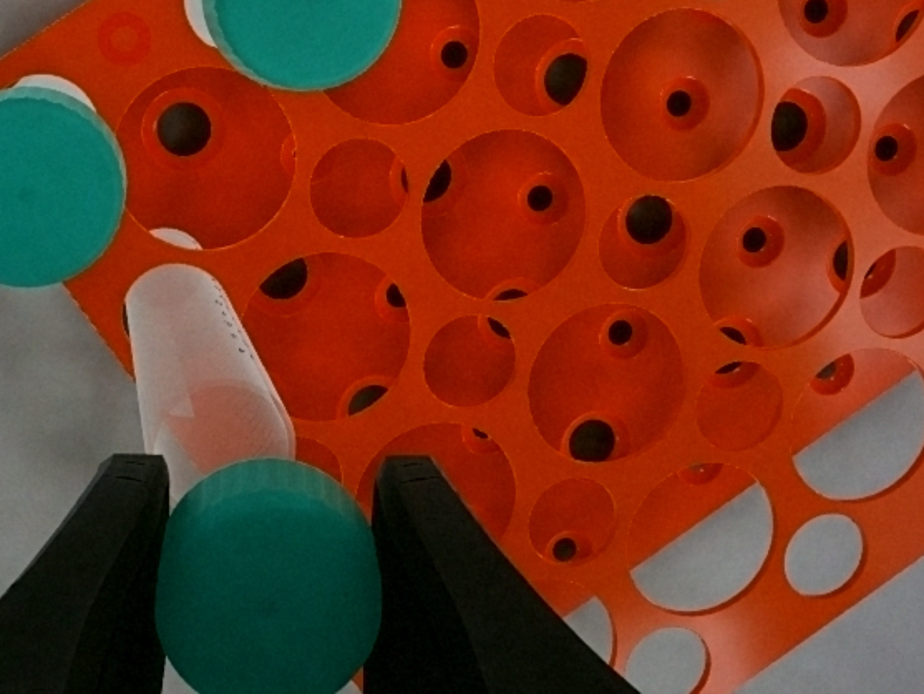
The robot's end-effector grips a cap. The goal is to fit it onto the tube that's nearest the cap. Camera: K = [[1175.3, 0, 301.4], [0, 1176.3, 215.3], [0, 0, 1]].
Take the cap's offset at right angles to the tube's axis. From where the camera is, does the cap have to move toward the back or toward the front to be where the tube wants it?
front
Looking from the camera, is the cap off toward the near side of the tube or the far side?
Far side
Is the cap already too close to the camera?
No
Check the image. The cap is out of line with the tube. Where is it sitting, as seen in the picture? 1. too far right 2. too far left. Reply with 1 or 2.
1
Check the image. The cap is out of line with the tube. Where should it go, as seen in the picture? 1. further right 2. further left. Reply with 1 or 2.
2
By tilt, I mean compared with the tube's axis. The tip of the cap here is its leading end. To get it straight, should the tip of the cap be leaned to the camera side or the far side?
Lean it 9° to the camera side.
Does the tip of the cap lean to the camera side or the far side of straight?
It leans to the far side, by 9°.
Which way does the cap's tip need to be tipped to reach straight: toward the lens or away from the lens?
Toward the lens, by 9°.
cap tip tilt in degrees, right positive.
5
